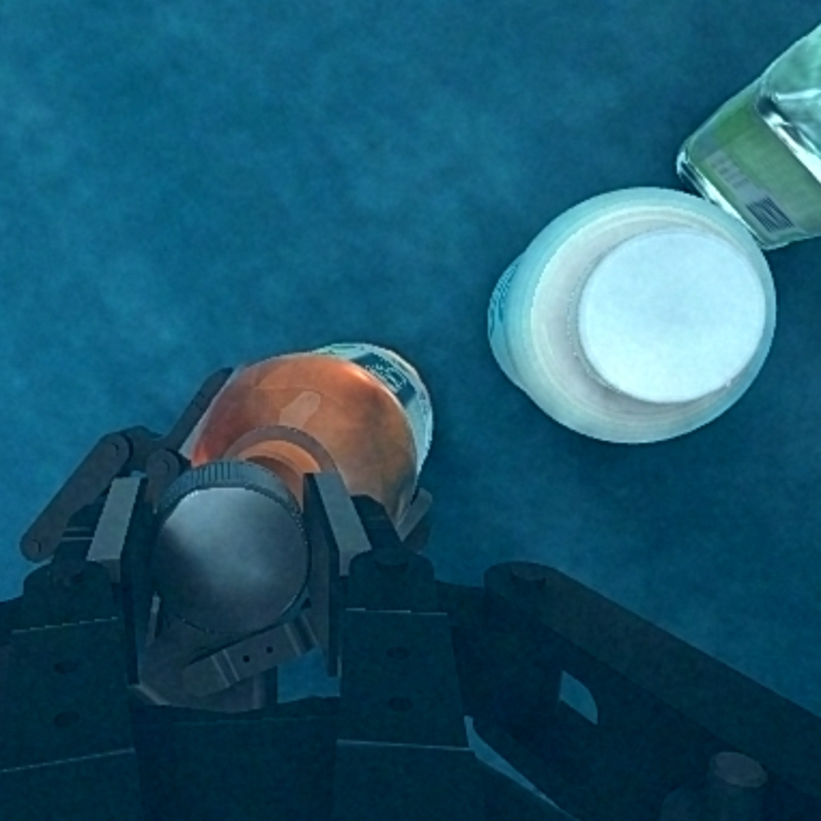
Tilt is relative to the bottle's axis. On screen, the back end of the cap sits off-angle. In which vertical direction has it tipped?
Down

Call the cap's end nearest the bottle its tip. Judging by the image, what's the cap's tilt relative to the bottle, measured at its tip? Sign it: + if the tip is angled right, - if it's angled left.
-16°

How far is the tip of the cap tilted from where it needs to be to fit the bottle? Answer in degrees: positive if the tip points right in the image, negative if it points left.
-16°

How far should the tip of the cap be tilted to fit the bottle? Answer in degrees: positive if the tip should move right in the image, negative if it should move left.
+16°
